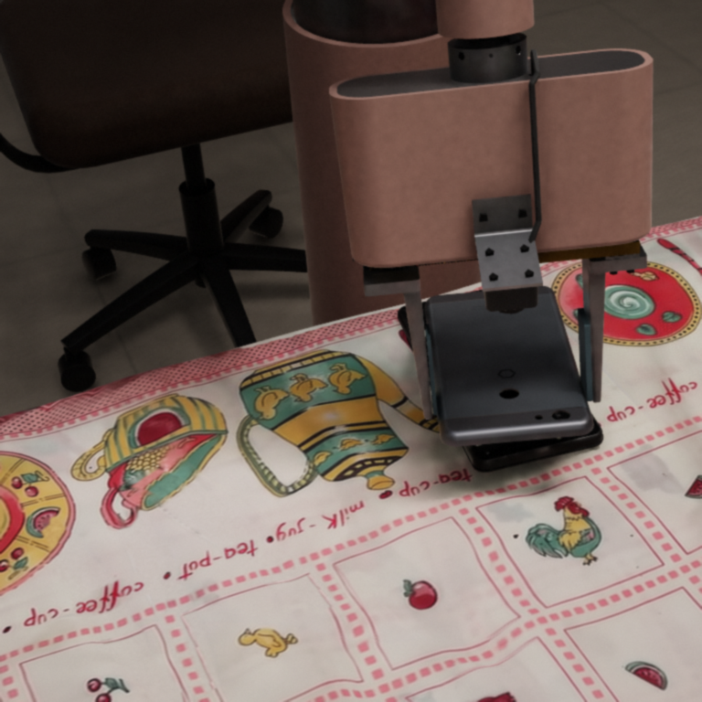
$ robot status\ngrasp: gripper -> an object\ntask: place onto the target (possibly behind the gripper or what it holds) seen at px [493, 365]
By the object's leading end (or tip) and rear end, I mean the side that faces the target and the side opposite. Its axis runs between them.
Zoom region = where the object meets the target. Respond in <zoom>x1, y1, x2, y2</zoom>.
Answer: <zoom>250, 220, 640, 610</zoom>
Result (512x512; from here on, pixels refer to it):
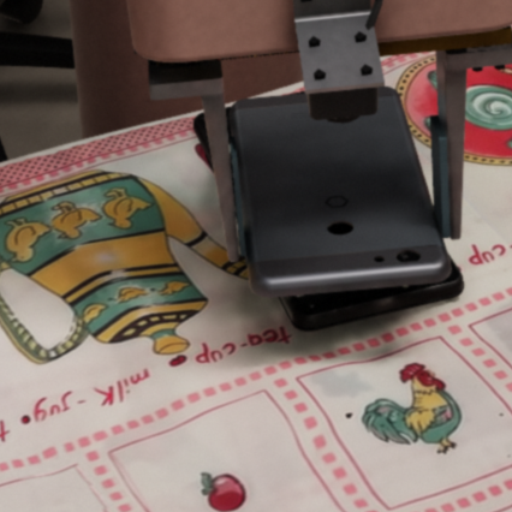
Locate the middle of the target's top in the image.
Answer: (319, 191)
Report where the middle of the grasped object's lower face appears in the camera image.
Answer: (330, 188)
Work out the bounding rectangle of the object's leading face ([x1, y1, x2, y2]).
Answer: [227, 94, 454, 300]
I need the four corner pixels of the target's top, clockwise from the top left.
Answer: (189, 113), (338, 81), (468, 280), (297, 321)
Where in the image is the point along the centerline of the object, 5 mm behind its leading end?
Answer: (330, 177)
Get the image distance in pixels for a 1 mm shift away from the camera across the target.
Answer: 1.5
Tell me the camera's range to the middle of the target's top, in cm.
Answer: 75.3 cm
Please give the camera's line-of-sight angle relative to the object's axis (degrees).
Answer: 59°
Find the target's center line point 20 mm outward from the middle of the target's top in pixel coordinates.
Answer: (320, 154)
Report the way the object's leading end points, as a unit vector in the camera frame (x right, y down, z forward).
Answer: [0.10, 0.86, 0.50]
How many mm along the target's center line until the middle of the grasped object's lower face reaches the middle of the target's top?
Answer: 23 mm
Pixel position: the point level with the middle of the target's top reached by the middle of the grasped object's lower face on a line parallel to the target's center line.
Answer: (330, 230)
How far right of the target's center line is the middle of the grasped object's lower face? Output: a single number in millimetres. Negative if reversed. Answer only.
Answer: 5
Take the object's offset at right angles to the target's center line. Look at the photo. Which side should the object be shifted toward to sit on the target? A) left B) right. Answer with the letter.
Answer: A
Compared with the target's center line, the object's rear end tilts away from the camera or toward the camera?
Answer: away
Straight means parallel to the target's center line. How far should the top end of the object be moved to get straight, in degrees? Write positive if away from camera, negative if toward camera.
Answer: -8°
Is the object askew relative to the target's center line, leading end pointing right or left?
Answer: right
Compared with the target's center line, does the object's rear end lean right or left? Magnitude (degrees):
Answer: left, 3°
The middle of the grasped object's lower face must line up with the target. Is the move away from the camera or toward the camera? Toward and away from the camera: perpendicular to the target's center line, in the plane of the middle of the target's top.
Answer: away
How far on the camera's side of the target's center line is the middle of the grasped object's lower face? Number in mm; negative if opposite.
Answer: 26
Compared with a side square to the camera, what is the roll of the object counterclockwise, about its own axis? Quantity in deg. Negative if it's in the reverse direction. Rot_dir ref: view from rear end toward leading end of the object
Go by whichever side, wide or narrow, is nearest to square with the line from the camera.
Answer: 5
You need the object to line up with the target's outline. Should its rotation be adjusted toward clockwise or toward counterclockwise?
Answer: It should be adjusted toward counterclockwise.
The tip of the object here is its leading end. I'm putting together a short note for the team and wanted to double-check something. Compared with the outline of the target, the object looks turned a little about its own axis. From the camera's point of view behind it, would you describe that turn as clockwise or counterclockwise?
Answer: Clockwise
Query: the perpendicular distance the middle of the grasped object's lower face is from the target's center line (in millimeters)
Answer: 26 mm
